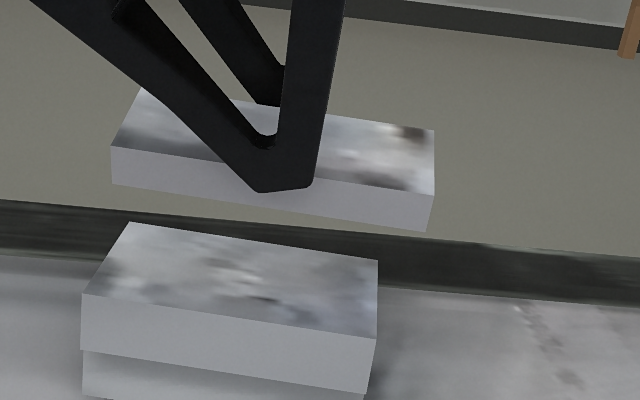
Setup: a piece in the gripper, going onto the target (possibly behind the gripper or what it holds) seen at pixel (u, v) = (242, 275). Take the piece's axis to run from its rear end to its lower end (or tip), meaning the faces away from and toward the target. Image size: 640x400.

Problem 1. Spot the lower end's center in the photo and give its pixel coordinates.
(276,174)

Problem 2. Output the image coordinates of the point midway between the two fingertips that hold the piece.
(292,153)

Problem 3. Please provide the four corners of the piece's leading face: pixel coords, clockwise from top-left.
(142,121), (426,165), (425,232), (111,183)

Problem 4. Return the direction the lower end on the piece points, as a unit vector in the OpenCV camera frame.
[-0.11, 0.78, 0.61]

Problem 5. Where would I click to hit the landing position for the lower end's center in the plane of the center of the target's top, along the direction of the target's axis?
(262,284)

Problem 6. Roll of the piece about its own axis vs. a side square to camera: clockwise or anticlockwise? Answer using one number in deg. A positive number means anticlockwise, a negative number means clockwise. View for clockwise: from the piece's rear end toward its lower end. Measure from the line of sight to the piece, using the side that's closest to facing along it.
-5

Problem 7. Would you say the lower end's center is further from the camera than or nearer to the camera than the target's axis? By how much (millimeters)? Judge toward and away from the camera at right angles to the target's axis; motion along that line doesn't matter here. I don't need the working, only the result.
Nearer, 4.2 mm

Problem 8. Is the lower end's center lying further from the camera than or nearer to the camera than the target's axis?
Nearer

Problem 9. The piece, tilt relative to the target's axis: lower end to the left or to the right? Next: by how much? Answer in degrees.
Right, 1°

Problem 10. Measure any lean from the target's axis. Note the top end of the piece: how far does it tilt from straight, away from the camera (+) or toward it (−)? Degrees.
-15°

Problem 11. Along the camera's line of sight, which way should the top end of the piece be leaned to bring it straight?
Away from the camera
